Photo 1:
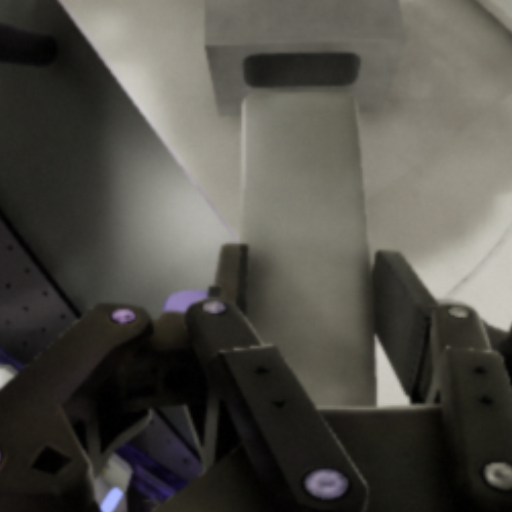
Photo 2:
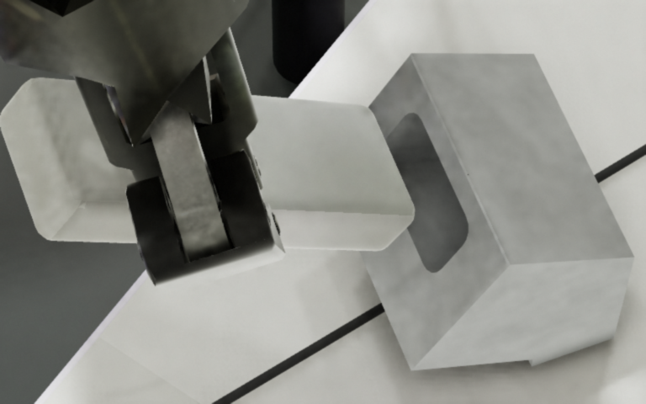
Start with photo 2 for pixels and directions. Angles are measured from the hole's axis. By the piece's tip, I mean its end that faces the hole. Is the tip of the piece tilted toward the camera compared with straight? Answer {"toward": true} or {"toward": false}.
{"toward": false}
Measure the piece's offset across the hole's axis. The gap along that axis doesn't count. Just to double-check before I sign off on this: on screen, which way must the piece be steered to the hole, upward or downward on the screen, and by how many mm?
Downward, 4.4 mm
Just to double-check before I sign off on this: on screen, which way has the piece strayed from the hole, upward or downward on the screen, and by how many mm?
Upward, 4.4 mm
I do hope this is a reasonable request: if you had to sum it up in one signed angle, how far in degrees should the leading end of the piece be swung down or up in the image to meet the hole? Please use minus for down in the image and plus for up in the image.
+4°
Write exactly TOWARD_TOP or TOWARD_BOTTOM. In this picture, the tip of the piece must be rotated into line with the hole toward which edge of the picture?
TOWARD_TOP
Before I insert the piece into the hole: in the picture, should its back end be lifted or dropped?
Dropped
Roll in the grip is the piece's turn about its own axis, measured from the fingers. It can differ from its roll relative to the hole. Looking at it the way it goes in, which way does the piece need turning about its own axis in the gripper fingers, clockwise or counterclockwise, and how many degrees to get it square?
7° clockwise
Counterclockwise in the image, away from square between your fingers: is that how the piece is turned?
Yes
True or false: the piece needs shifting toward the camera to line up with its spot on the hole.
False
